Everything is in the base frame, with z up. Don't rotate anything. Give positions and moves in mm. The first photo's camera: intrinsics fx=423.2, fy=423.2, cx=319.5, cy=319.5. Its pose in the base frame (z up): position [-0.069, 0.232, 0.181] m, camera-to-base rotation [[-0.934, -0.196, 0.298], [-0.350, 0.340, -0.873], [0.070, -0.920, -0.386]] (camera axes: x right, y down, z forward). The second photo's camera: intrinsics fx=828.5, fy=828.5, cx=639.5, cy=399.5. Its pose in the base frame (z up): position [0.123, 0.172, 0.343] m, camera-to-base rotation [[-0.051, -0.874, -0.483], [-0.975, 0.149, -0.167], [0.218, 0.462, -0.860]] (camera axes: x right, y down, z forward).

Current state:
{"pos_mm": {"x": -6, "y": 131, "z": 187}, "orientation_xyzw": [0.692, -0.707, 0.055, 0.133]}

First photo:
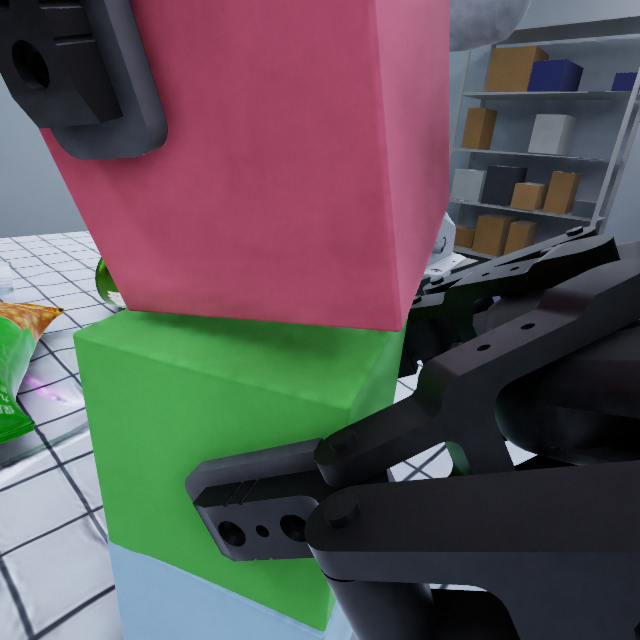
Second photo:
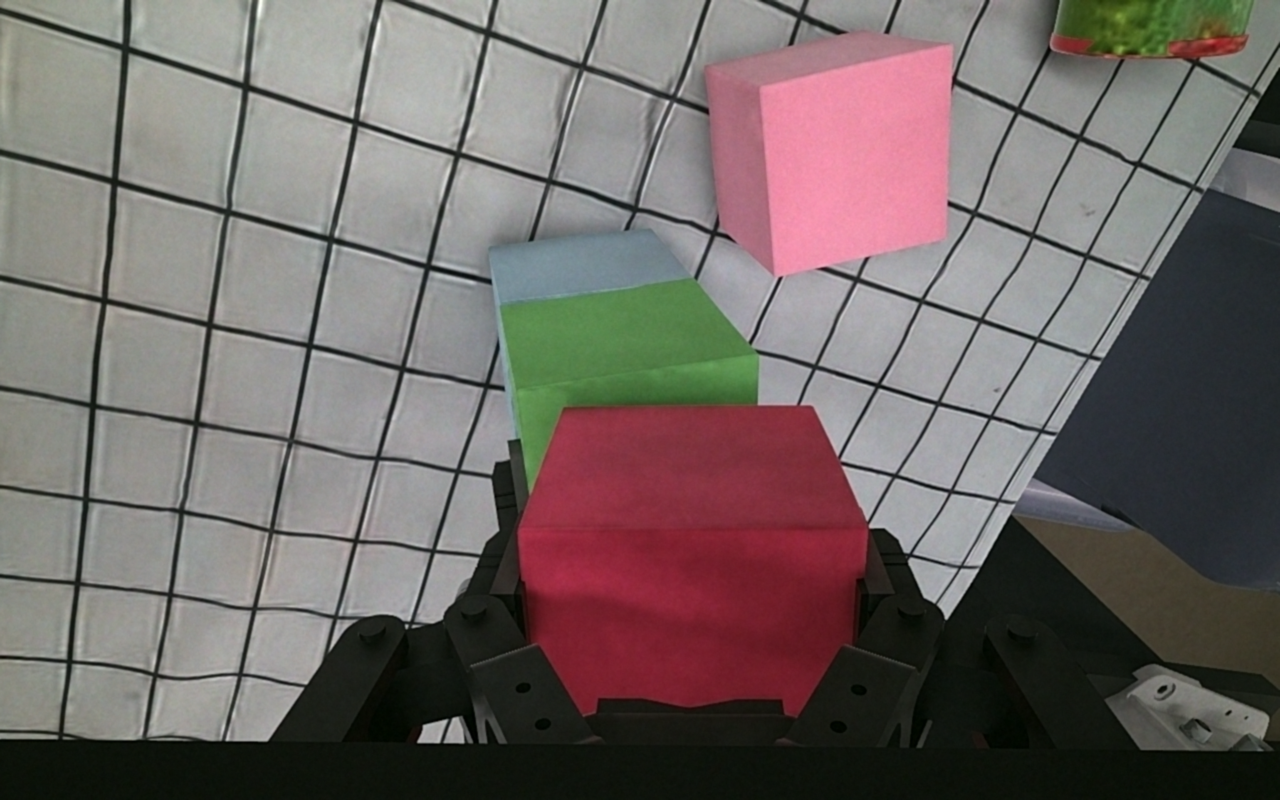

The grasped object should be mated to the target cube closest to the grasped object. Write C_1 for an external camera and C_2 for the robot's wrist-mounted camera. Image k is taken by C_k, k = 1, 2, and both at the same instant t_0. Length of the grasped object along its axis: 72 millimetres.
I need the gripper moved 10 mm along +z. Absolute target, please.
{"x": -6, "y": 131, "z": 197}
